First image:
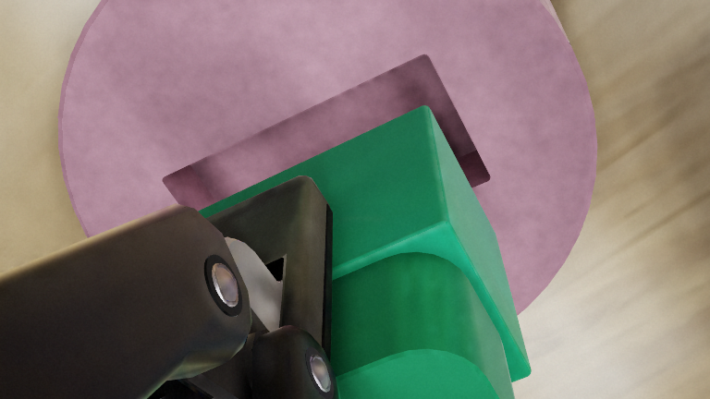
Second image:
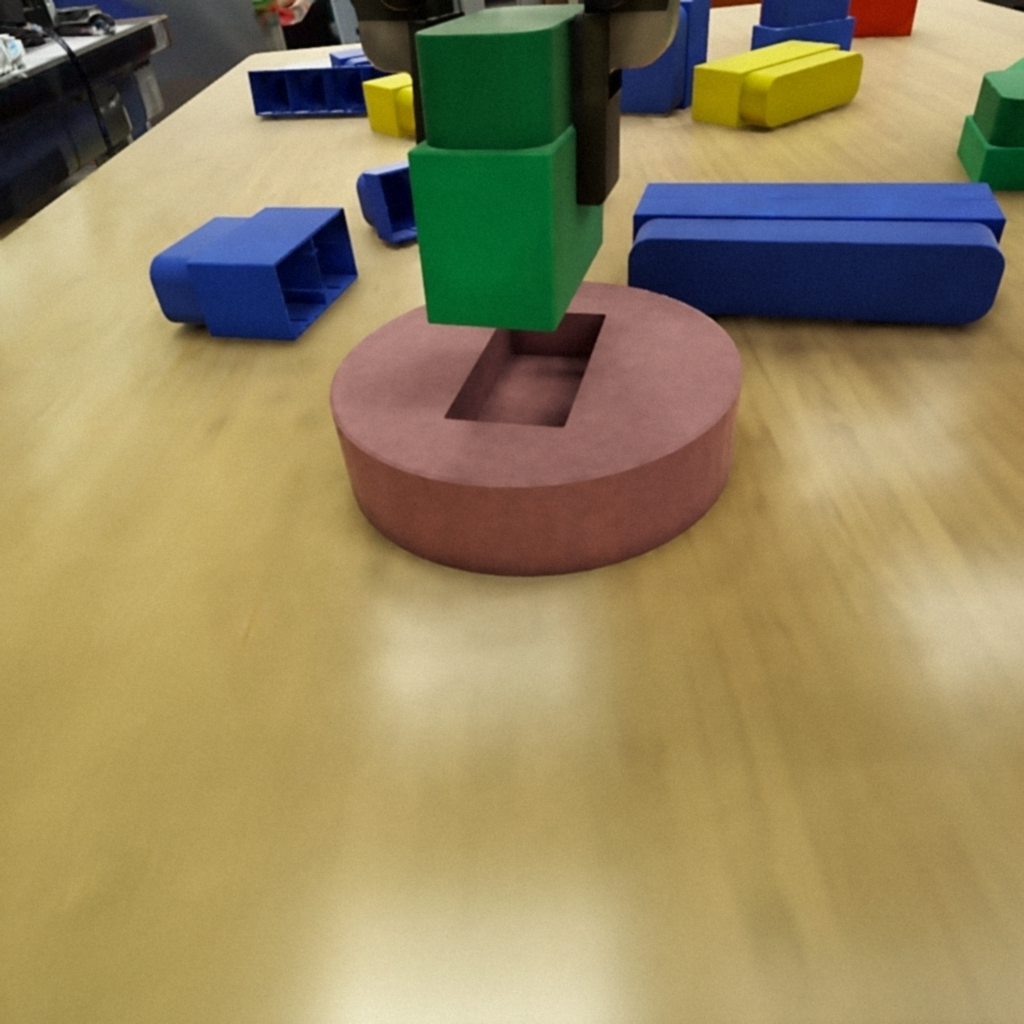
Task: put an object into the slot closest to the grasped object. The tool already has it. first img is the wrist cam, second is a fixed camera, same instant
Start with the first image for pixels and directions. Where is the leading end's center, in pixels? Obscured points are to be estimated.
[311, 240]
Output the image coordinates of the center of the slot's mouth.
[324, 179]
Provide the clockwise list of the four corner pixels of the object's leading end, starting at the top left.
[125, 244], [427, 102], [497, 237], [214, 355]
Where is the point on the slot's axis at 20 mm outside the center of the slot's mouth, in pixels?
[315, 230]
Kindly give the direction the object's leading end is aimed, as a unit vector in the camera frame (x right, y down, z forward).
[0.00, -0.51, 0.86]
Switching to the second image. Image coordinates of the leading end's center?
[523, 279]
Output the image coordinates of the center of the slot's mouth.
[532, 361]
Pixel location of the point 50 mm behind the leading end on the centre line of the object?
[514, 60]
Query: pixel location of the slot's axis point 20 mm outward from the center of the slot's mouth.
[527, 294]
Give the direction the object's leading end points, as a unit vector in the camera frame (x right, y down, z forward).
[0.05, 0.80, 0.60]
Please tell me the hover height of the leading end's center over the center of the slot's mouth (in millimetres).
24.2 mm
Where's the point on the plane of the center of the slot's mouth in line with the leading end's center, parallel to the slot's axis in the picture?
[530, 362]
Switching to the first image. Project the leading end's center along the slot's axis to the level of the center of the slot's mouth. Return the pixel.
[322, 177]
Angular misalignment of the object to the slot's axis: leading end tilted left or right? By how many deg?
Left, 2.9°
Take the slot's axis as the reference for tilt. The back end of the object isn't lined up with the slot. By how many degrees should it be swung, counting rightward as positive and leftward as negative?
-2.9°
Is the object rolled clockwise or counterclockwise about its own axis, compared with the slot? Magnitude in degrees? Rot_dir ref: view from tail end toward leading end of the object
Clockwise, 0.4°
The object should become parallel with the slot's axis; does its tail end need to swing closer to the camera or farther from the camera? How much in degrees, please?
Farther, 0.8°
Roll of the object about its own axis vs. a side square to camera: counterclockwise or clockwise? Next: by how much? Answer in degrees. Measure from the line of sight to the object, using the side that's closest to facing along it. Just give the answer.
Counterclockwise, 33.1°
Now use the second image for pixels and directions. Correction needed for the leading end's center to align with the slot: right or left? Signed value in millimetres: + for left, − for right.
-0.6
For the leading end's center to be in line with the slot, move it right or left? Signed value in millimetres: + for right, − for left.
0.6
